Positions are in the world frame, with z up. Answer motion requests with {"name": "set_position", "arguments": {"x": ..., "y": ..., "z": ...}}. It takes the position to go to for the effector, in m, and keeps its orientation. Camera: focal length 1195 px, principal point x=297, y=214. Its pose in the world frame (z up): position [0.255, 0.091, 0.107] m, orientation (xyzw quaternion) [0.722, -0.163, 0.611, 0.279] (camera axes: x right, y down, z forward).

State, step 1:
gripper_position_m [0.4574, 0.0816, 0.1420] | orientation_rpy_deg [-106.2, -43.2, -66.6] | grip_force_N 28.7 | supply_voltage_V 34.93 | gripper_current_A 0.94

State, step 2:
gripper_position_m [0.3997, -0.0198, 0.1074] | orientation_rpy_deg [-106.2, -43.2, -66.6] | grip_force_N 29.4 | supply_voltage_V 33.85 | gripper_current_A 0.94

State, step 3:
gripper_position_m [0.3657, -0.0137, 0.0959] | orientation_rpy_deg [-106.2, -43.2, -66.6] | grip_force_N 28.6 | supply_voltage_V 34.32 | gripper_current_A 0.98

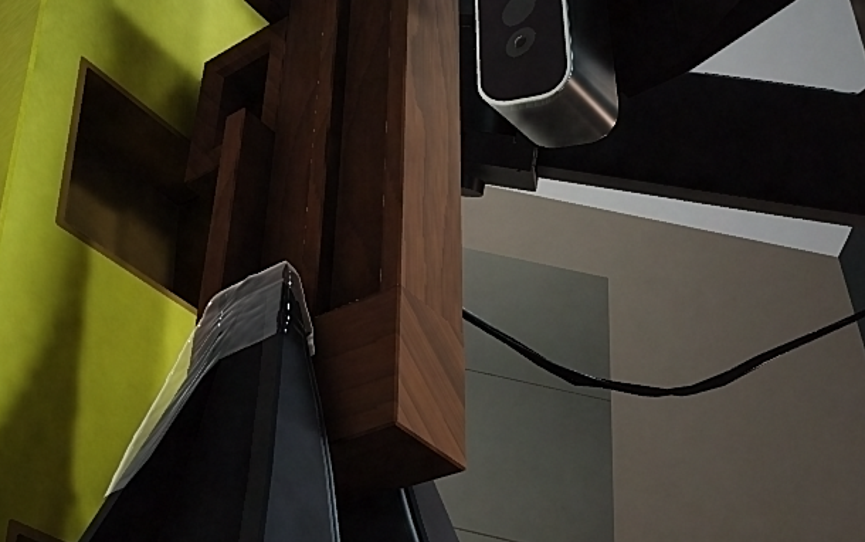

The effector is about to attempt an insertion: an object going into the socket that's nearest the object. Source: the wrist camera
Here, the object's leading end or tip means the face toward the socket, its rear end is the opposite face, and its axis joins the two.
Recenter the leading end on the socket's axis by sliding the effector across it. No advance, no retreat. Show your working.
Now at [0.3657, -0.0137, 0.0959]
Move by [-0.0232, 0.0098, -0.0090]
x: 0.3657 - 0.0232 = 0.3425
y: -0.0137 + 0.0098 = -0.0039
z: 0.0959 - 0.0090 = 0.0869
So: {"name": "set_position", "arguments": {"x": 0.3425, "y": -0.0039, "z": 0.0869}}

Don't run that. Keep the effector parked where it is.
{"name": "set_position", "arguments": {"x": 0.3657, "y": -0.0137, "z": 0.0959}}
